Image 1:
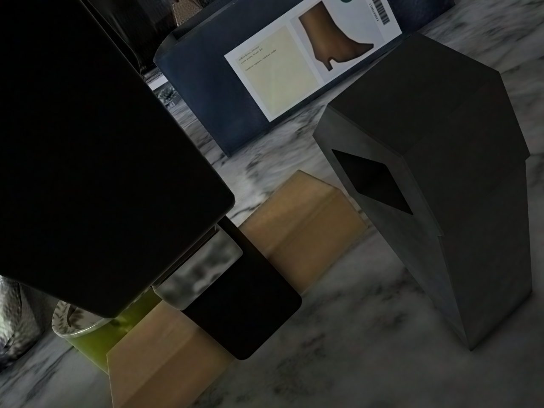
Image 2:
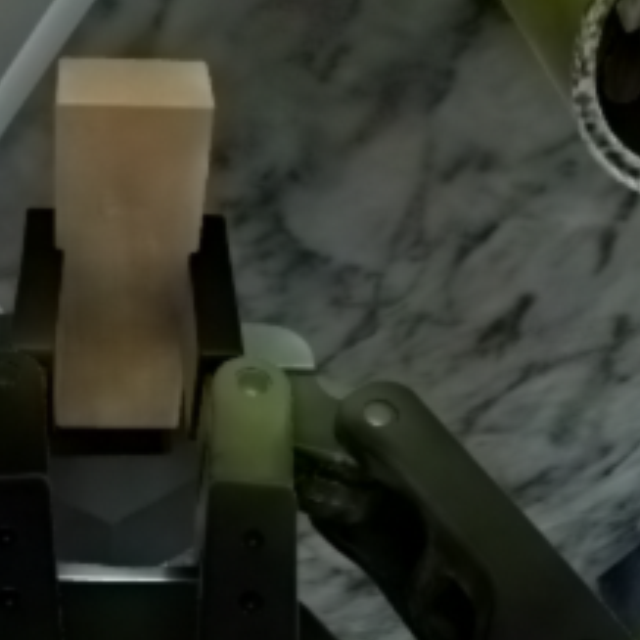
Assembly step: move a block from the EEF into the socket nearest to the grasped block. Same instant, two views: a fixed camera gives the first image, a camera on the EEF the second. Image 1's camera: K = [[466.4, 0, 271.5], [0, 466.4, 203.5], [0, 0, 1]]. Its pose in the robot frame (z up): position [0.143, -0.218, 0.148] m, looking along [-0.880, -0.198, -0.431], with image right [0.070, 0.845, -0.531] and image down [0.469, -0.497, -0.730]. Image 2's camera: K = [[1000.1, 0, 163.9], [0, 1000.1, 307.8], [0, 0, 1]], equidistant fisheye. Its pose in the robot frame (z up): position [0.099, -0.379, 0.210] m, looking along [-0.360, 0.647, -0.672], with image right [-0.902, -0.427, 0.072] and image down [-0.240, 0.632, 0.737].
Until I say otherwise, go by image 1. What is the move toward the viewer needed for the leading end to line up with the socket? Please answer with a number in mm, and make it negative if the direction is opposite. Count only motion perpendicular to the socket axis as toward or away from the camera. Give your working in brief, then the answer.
Image 1: leading end at (332, 195), socket at (369, 180)
Image 2: leading end at (116, 401), socket at (106, 421)
Let g be the gap along the axis, d the offset away from image 1's camera, and s the offset downward in image 1
s ≈ -3.6 mm
In image 1 it looks 10.6 mm out along the axis: 0.94 g + 0.33 d = 10.6
In image 2 it looks 2.0 mm across the axis (right is positive): 0.83 d - 0.55 s = 2.0
Solving: g = 11.3 mm, d = 0.0 mm
So: 0.0
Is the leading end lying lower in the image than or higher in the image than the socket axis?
Higher
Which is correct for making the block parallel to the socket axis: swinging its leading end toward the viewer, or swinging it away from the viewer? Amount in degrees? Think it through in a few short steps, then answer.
Leading end at (332, 195)
50 mm back along its center line: (200, 324)
If it were straight, that would be at (191, 316)
The difference has a component of 1.4 px away from the viewer
At about 0.5 px/mm, that's 1.4 / 0.5 = 2.8 mm
Its tail end leans asin(2.8 / 50) = 3° that way, so its leading end points toward the viewer
So: Away, 3°
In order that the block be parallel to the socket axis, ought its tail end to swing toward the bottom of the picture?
No
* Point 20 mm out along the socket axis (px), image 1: (317, 225)
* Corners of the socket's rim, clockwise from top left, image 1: (330, 148), (385, 164), (414, 215), (357, 192)
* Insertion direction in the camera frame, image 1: [0.76, -0.64, 0.15]
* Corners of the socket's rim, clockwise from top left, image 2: (43, 390), (166, 388), (172, 454), (43, 457)
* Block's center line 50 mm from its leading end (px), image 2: (127, 208)
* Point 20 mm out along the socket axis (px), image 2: (107, 363)
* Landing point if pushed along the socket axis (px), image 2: (115, 433)
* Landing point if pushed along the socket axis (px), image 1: (361, 170)
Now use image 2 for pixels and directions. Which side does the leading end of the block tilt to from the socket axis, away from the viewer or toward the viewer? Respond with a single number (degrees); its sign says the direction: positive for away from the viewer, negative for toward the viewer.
-5
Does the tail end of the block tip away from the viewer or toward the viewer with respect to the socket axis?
Away
